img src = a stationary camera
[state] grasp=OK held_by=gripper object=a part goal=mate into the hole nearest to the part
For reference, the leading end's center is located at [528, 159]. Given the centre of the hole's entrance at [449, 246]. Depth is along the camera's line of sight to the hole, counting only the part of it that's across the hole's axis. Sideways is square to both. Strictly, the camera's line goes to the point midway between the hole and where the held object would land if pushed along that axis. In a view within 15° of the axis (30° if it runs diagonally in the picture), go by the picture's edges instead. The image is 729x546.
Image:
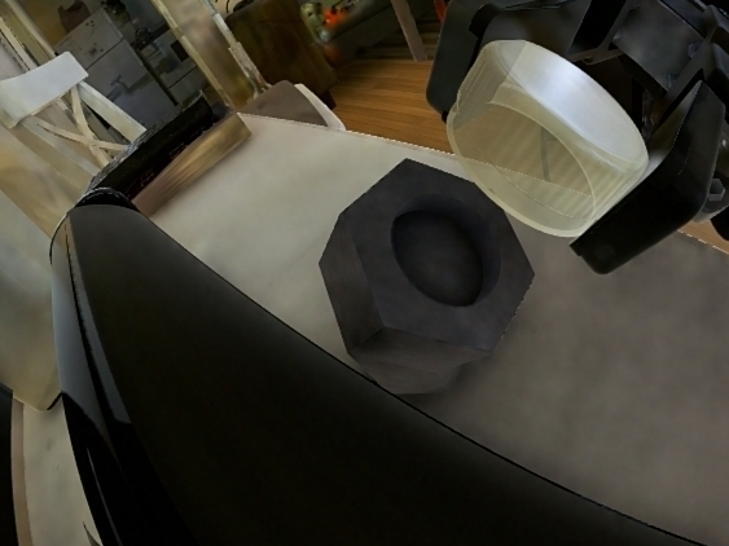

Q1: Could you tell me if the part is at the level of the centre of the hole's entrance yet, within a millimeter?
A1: No

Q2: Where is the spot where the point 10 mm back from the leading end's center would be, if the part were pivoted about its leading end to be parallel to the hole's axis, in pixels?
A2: [569, 113]

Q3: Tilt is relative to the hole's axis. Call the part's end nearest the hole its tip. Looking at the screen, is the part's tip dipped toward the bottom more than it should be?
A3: Yes

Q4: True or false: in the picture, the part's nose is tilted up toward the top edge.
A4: False

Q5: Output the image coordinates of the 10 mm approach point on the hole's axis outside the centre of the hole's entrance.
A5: [472, 224]

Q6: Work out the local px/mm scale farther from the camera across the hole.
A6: 3.3

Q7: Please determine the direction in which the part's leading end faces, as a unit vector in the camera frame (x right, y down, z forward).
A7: [-0.18, 0.52, 0.83]

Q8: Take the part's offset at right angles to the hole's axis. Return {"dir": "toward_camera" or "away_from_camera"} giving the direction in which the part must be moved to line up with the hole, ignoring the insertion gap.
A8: {"dir": "away_from_camera"}

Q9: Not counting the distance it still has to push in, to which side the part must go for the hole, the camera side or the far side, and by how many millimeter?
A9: To the far side, 6.8 mm.

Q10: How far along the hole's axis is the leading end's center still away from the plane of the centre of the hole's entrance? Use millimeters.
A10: 34.9 mm

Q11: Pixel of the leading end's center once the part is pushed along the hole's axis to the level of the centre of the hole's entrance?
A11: [429, 259]

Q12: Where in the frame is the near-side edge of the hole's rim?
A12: [411, 283]
